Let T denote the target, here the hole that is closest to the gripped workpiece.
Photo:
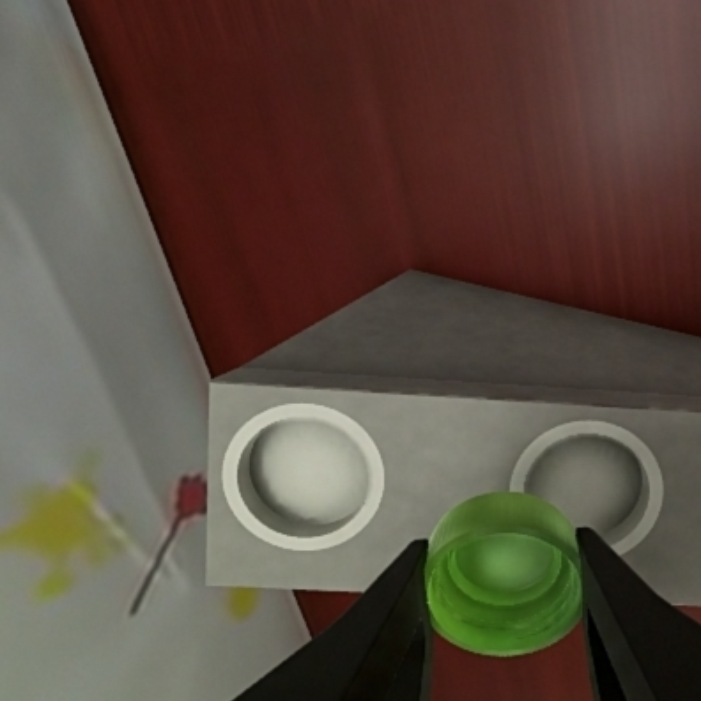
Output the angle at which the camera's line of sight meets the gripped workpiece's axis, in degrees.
39
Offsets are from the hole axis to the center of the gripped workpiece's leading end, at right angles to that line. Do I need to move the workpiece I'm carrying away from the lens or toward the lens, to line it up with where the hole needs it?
I need to move it away from the lens.
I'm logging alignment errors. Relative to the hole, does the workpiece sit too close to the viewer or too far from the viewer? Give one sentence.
It sits too close to the viewer.
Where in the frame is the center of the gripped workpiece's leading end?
[504, 549]
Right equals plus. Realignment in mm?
21.0 mm
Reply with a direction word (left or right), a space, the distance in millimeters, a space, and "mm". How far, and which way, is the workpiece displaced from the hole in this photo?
left 21.0 mm
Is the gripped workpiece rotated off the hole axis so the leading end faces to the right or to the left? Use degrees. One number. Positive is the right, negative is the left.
3
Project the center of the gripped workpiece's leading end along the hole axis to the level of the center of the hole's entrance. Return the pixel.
[501, 493]
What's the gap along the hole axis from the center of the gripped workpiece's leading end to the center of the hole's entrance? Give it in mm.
29.5 mm
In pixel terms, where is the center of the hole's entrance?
[586, 492]
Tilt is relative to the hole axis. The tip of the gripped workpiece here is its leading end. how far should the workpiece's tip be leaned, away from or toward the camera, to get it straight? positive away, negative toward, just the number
+12°
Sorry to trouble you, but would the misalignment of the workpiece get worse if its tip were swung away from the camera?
No
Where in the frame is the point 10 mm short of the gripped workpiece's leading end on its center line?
[505, 584]
